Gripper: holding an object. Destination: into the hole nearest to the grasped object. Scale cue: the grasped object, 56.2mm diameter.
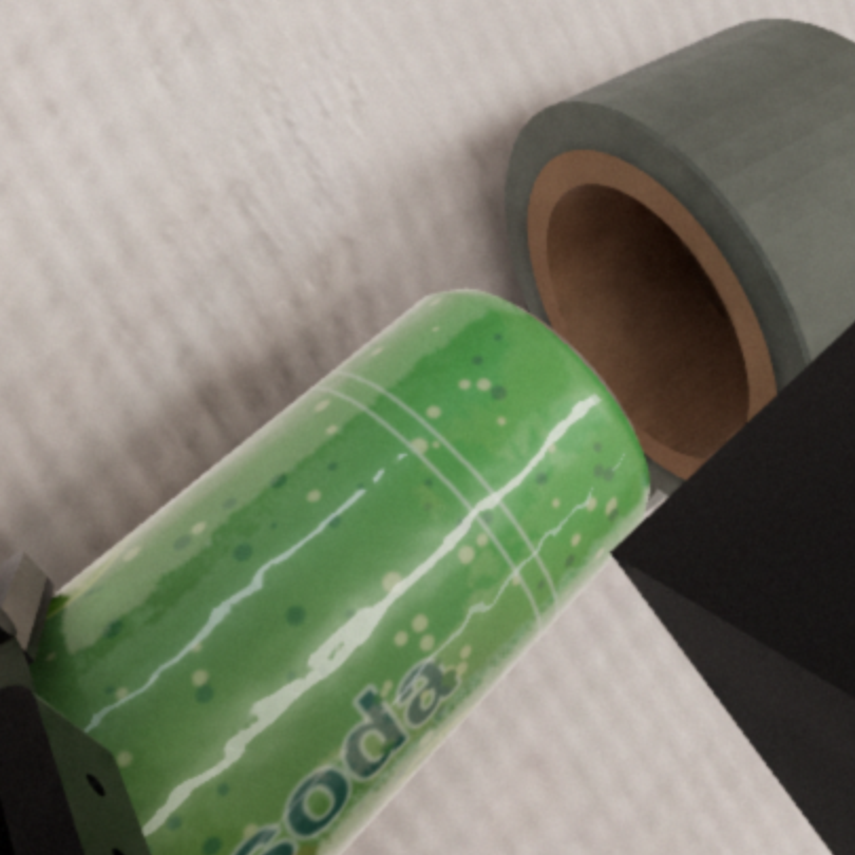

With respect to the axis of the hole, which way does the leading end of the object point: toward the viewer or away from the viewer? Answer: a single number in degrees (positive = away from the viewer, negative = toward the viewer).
0.8
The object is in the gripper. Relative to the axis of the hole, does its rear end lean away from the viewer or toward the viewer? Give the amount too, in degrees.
toward, 0.8°
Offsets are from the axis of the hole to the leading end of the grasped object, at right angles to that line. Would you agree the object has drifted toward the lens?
Yes
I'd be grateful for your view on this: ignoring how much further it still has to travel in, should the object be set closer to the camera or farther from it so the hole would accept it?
farther
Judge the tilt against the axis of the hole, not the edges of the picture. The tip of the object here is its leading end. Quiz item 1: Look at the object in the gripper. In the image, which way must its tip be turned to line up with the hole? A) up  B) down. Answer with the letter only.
B
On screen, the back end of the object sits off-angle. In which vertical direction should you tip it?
Up
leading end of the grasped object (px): (546, 397)
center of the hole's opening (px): (638, 324)
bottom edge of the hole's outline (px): (717, 456)
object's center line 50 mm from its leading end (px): (335, 594)
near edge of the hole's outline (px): (711, 280)
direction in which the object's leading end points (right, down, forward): [0.67, -0.58, 0.47]
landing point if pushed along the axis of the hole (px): (658, 330)
